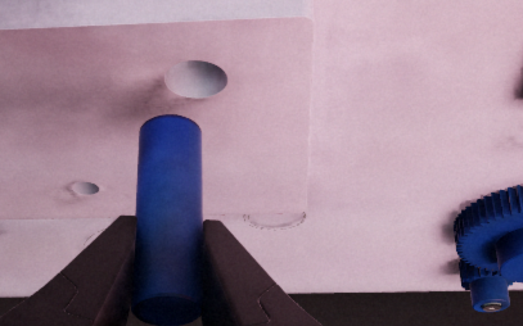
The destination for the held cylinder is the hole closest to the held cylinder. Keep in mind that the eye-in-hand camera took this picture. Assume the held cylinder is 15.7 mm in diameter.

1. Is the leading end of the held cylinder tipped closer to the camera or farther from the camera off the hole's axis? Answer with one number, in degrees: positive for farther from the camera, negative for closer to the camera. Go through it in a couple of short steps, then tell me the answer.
If it were straight, the held cylinder would be seen about 58° from end-on
It's seen about 51° from end-on
Its tail end leans 58 - 51 = 7° closer to the camera, so its leading end points farther from the camera
Final answer: 7
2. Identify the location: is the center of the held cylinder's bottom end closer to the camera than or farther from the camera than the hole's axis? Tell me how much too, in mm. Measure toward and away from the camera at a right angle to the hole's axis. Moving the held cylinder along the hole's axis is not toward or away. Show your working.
Leading end at (170, 133), hole at (195, 80)
Gap along the axis ≈ 21.8 mm
Pushed straight in, it lands at (173, 62)
Its miss has a component of 17.0 px closer to the camera
Scale that way ≈ 2.25 px/mm
Offset = 17.0 / 2.25 = 7.6 mm
Final answer: 7.6 mm closer
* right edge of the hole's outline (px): (227, 81)
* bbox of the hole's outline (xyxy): [165, 61, 227, 97]
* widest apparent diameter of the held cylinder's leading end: 63 px
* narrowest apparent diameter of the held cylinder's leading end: 39 px
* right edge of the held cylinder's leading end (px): (202, 133)
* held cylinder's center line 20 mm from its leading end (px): (169, 199)
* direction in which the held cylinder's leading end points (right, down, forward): [-0.01, -0.83, 0.56]
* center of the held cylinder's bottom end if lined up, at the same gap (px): (194, 149)
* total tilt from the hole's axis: 7 deg
